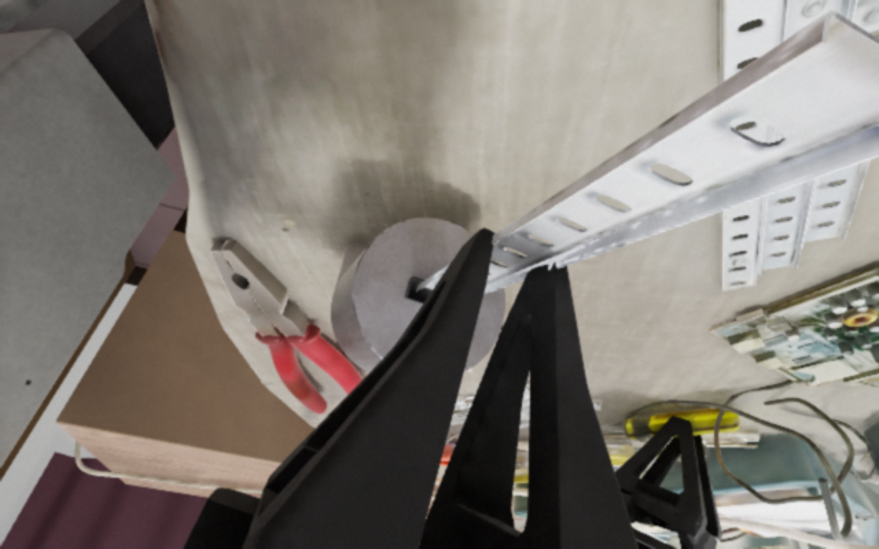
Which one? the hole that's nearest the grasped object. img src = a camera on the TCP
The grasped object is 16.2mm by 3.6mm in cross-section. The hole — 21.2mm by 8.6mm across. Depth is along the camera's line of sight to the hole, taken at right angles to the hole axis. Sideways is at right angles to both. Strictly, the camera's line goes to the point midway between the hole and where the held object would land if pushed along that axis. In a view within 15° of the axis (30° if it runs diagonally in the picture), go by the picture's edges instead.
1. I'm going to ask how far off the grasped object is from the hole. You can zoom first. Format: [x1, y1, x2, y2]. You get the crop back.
[370, 220, 510, 360]
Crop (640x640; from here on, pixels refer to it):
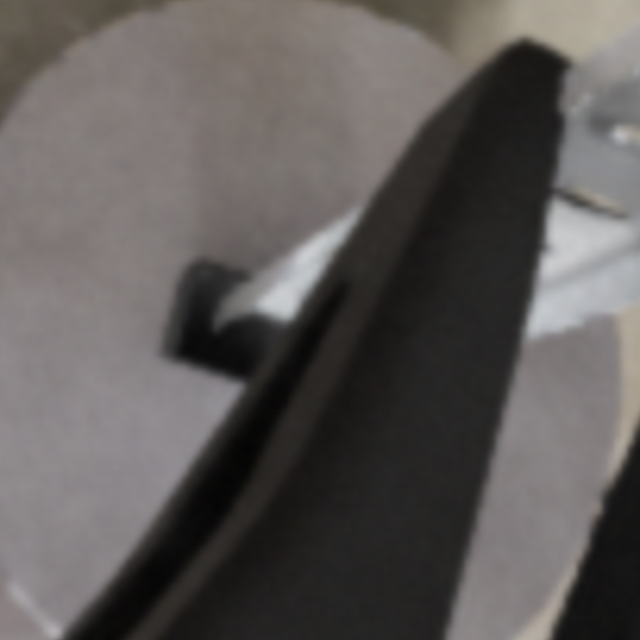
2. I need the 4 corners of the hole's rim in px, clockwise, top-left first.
(200, 264), (411, 339), (390, 428), (175, 355)
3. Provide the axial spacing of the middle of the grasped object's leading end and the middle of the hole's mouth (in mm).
1
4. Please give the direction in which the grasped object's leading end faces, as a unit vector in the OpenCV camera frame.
[-0.26, 0.16, 0.95]
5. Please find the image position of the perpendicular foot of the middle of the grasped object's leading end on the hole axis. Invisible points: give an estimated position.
(299, 345)
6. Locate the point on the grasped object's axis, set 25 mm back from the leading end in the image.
(379, 304)
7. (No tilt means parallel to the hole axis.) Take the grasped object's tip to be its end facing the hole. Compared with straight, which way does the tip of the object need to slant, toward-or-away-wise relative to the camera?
Toward the camera
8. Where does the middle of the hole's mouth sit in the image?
(296, 347)
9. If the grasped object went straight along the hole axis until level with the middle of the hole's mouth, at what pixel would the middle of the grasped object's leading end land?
(297, 345)
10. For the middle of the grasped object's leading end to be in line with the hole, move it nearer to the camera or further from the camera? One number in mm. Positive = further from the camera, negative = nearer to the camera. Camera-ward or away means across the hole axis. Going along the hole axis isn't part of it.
0
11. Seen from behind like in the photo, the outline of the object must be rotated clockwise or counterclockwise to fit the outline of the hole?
counterclockwise
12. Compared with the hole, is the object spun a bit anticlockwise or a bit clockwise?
clockwise
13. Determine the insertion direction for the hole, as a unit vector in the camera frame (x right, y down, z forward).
[-0.36, 0.19, 0.91]
